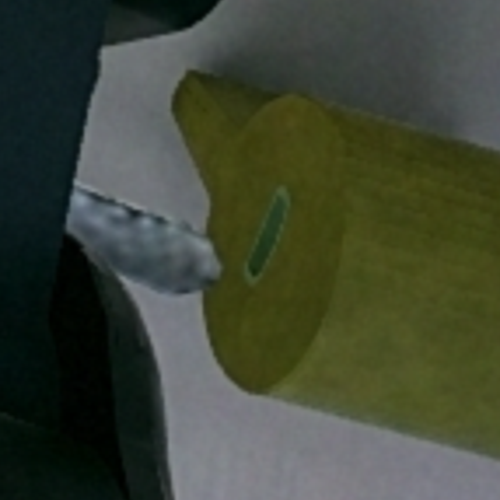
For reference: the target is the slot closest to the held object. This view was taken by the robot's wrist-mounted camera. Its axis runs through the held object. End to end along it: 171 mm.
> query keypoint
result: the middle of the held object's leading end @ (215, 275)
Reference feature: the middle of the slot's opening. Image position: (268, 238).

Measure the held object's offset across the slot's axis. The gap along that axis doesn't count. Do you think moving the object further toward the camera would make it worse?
Yes

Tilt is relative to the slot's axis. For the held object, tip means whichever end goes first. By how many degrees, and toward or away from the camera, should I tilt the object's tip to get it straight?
7.3 degrees, toward the camera.

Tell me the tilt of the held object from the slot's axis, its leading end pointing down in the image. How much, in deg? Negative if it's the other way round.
+5.3

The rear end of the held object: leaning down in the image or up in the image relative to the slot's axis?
up

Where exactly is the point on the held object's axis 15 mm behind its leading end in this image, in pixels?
(114, 236)

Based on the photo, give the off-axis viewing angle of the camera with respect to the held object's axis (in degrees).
57.8

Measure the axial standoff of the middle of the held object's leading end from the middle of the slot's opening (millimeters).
9.3

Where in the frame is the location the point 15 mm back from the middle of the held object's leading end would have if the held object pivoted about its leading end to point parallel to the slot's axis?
(105, 245)

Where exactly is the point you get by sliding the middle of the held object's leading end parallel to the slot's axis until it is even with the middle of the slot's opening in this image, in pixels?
(282, 294)
